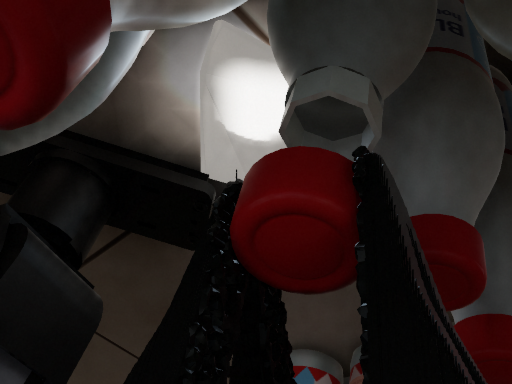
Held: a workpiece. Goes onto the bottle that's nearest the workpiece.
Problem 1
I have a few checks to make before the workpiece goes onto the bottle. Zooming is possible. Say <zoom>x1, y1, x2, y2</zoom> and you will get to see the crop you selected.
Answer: <zoom>180, 40, 420, 280</zoom>
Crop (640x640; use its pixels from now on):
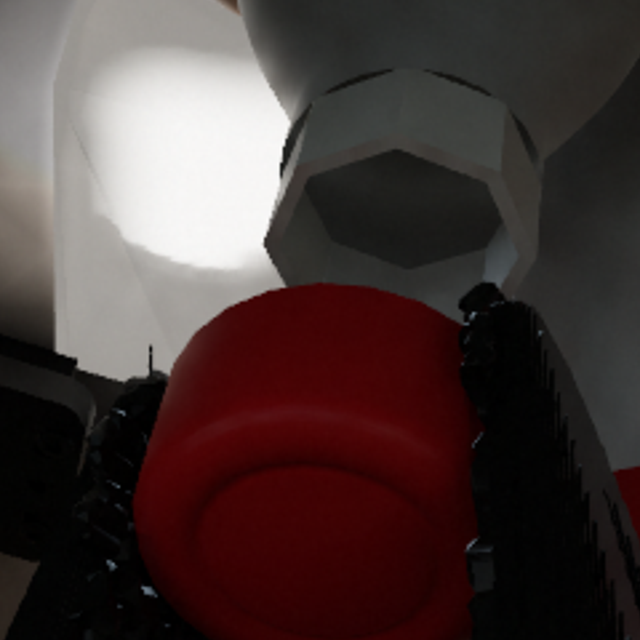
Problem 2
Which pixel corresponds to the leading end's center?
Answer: (341, 433)
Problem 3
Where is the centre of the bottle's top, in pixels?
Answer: (396, 250)
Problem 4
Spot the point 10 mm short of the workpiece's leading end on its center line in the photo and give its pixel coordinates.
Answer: (325, 519)
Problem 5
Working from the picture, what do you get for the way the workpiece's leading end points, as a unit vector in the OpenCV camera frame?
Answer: [0.20, -0.63, 0.75]
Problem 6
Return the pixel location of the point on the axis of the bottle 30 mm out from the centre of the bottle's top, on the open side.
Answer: (353, 496)
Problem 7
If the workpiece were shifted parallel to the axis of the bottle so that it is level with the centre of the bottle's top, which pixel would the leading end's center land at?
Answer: (370, 283)
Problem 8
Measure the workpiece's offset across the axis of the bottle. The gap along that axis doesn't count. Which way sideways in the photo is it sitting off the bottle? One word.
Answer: left
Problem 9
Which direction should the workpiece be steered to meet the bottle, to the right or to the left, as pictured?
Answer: It should be steered to the right.
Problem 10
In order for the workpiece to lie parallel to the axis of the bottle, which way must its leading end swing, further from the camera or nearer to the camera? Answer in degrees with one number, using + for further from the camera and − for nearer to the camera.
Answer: -4
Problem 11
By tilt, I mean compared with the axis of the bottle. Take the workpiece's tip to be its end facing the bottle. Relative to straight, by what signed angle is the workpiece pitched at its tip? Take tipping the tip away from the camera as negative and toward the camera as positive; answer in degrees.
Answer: -4°
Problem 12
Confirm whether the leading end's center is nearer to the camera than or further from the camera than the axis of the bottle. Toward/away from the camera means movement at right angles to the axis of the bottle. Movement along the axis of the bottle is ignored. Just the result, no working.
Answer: Further
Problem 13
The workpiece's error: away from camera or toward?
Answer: Away from the camera.
